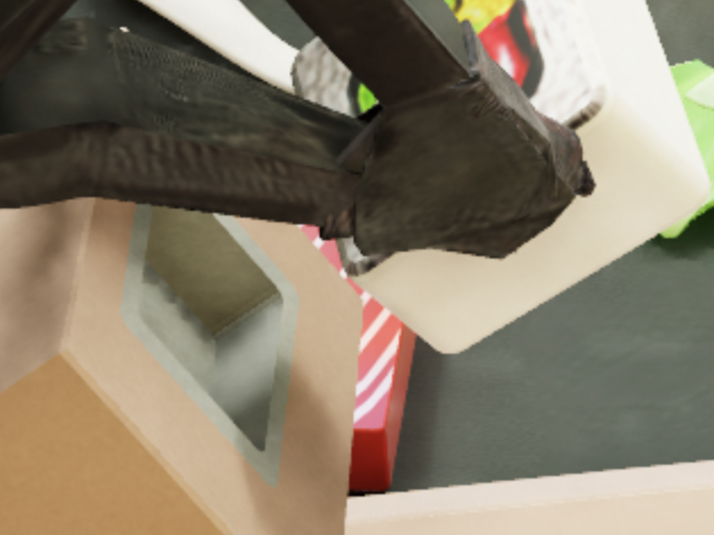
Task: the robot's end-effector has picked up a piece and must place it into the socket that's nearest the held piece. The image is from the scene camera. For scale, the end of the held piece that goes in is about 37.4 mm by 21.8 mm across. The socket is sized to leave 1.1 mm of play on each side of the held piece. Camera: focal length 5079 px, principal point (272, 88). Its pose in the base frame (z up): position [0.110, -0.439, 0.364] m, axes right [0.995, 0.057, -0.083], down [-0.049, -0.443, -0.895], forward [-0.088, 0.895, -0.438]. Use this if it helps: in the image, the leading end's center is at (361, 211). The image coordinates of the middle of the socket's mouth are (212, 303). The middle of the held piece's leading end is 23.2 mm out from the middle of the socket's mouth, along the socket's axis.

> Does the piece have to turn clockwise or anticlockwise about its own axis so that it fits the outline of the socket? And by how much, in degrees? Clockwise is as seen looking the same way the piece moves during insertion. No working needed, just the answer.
clockwise, 23°
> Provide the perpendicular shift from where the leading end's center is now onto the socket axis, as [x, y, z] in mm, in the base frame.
[0.3, 3.8, -0.5]
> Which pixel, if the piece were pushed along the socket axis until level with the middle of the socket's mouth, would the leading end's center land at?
(207, 315)
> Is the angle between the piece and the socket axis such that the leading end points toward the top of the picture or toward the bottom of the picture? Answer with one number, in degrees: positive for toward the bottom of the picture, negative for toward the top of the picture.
-1
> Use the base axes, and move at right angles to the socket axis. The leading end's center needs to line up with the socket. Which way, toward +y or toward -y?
+y
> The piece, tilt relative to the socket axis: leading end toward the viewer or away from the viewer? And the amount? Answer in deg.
0°
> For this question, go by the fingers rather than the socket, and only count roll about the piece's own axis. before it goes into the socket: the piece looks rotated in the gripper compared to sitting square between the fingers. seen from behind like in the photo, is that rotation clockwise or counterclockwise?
counterclockwise
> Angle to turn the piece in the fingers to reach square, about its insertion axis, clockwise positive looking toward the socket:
+10°
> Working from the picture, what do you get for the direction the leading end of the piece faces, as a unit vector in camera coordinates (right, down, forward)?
[-0.79, 0.52, 0.31]
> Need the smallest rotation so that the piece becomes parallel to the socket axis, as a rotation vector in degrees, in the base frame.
[0, -1, 0]
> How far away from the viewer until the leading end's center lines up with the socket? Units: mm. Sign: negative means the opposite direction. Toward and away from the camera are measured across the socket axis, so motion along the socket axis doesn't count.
3.8
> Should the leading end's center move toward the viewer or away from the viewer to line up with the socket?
away
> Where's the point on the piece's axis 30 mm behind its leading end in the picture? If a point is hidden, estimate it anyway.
(570, 76)
